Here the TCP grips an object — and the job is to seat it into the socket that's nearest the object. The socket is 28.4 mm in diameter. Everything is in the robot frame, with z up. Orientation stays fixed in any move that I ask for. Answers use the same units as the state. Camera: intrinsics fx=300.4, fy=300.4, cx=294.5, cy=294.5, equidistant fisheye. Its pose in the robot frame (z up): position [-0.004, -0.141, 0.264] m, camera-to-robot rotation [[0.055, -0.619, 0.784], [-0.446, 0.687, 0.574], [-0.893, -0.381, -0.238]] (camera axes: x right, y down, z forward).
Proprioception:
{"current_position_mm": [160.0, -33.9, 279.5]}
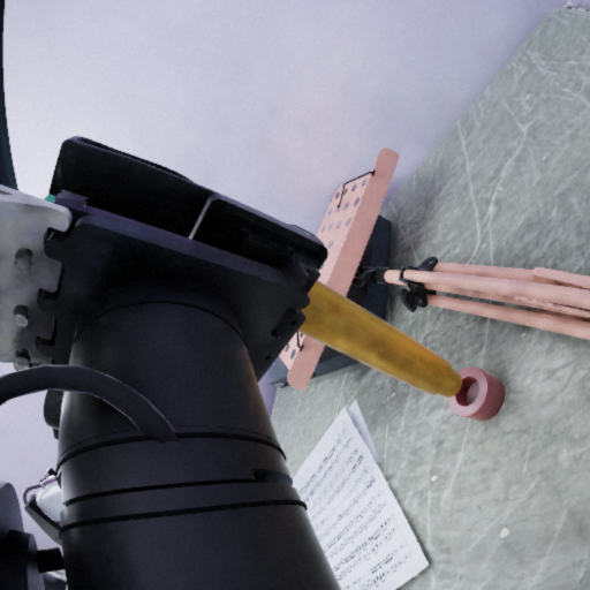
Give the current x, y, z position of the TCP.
[160.0, -33.9, 279.5]
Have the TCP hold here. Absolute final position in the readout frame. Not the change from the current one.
[160.0, -33.9, 279.5]
